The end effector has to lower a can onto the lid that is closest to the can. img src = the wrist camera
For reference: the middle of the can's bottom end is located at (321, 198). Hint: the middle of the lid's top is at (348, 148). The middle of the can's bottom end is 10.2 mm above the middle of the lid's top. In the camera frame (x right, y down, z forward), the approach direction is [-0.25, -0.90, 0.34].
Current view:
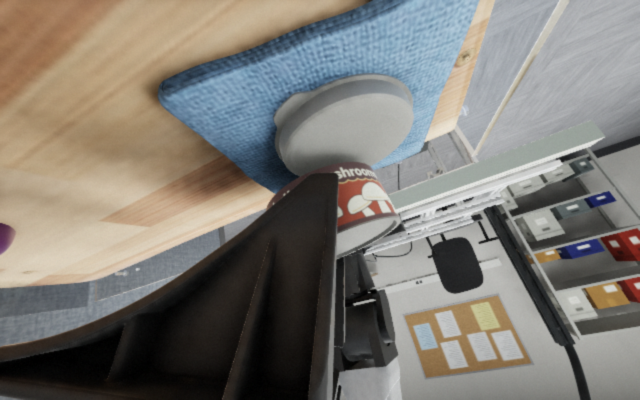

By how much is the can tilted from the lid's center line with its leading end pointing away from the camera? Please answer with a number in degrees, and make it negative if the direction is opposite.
2

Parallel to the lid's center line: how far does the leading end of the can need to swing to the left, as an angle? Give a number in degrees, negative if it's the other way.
-7

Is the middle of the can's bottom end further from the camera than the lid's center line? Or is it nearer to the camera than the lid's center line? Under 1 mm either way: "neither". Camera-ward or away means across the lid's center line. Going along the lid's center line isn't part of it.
Further
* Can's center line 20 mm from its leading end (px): (335, 229)
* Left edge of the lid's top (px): (286, 169)
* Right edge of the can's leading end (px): (374, 175)
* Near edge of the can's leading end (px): (307, 172)
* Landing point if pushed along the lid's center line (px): (317, 182)
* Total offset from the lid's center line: 34 mm
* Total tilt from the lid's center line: 7 degrees
